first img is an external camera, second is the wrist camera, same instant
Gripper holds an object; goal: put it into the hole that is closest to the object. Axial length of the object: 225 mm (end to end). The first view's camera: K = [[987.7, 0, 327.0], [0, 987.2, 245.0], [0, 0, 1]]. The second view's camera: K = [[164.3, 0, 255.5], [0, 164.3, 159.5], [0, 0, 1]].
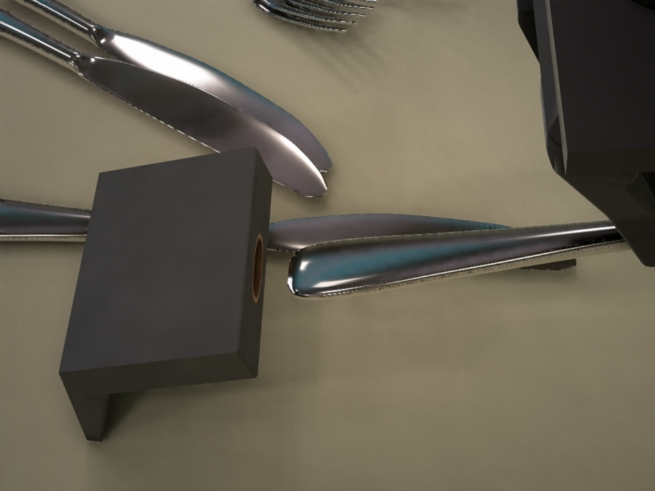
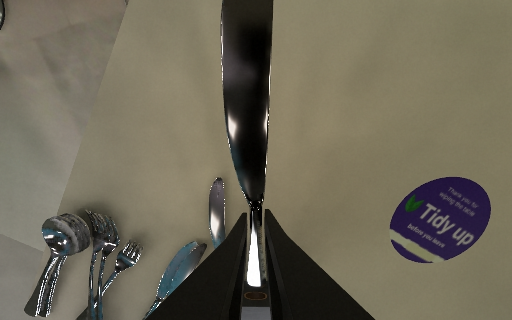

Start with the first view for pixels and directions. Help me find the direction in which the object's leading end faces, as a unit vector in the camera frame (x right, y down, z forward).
[-0.96, 0.12, 0.25]
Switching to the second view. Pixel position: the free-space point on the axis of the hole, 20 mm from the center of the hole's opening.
x=255, y=286
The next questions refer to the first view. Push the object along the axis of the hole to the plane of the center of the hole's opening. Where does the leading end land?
x=263, y=277
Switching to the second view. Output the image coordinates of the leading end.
x=256, y=287
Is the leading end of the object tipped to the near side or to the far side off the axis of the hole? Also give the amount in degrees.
0 degrees
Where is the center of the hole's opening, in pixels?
x=255, y=295
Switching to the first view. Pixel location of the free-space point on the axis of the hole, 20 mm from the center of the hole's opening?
x=327, y=257
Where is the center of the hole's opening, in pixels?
x=257, y=267
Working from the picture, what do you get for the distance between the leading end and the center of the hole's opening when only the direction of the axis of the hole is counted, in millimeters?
7.6
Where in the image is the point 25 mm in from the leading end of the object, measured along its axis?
x=377, y=263
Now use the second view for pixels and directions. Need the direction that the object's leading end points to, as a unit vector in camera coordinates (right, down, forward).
[0.00, 0.85, 0.53]
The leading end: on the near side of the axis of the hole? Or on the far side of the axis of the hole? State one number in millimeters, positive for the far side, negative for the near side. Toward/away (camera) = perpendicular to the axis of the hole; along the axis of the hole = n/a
+4.4
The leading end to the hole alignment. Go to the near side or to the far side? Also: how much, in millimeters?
4.4 mm to the near side
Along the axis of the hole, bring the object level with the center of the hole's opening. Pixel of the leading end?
x=256, y=290
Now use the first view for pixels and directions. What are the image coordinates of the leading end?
x=289, y=274
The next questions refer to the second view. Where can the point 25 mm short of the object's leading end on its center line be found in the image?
x=256, y=274
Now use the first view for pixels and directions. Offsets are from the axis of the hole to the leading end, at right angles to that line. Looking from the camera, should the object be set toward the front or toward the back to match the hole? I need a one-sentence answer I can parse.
It should be set toward the front.
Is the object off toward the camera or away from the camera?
away from the camera
